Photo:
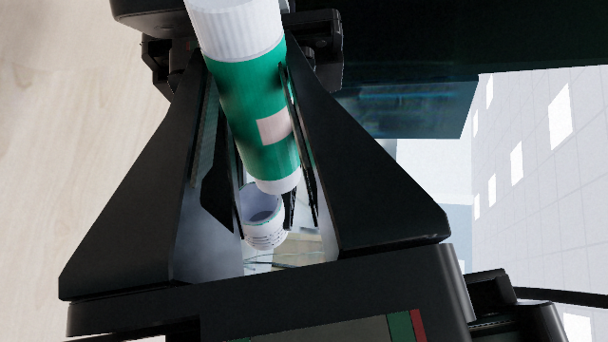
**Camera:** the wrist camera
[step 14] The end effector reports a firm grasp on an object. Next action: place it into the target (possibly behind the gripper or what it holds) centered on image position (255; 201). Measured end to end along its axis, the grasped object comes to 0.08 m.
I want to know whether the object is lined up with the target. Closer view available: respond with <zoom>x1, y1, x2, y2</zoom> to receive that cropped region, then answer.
<zoom>80, 0, 370, 290</zoom>
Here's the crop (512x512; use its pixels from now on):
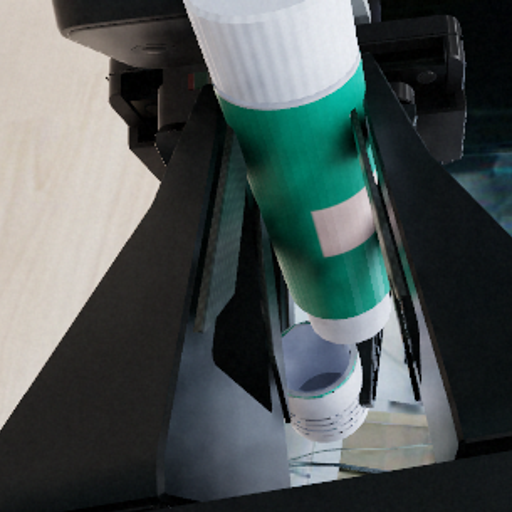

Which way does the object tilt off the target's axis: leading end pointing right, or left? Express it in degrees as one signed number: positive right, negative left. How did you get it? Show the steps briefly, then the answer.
Leading end at [349, 309]
50 mm back along its center line: [306, 143]
If it were straight, that would be at [311, 148]
The difference has a component of 3.1 px left
At about 5.61 px/mm, that's 3.1 / 5.61 = 0.6 mm
Its rear end leans asin(0.6 / 50) = 1° that way, so its leading end points right
Answer: 1

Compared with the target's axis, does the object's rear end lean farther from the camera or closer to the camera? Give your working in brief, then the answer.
Leading end at [349, 309]
50 mm back along its center line: [306, 143]
If it were straight, that would be at [311, 148]
The difference has a component of 6.6 px farther from the camera
At about 3.68 px/mm, that's 6.6 / 3.68 = 1.8 mm
Its rear end leans asin(1.8 / 50) = 2° that way, so its leading end points closer to the camera
Answer: Farther
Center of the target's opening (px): [311, 356]
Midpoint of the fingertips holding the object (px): [300, 102]
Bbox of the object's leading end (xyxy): [309, 278, 391, 344]
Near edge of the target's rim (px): [320, 390]
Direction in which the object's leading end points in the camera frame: [0.10, 0.61, 0.79]

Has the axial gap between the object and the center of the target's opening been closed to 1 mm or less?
No
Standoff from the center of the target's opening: 19.8 mm
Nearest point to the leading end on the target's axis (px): [296, 314]
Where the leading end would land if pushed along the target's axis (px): [359, 352]
